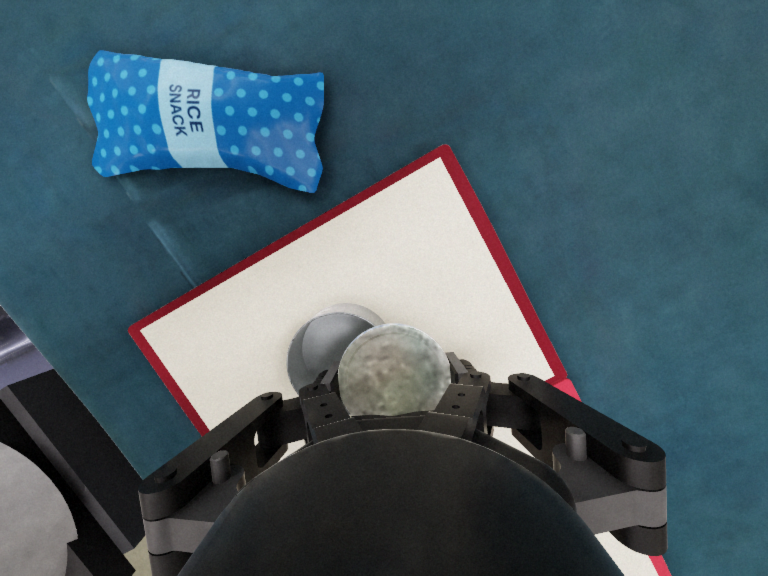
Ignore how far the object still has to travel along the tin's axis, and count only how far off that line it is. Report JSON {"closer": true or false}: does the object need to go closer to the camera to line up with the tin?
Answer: {"closer": true}
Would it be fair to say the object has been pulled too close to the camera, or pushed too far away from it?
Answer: pushed
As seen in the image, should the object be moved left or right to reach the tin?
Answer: Left
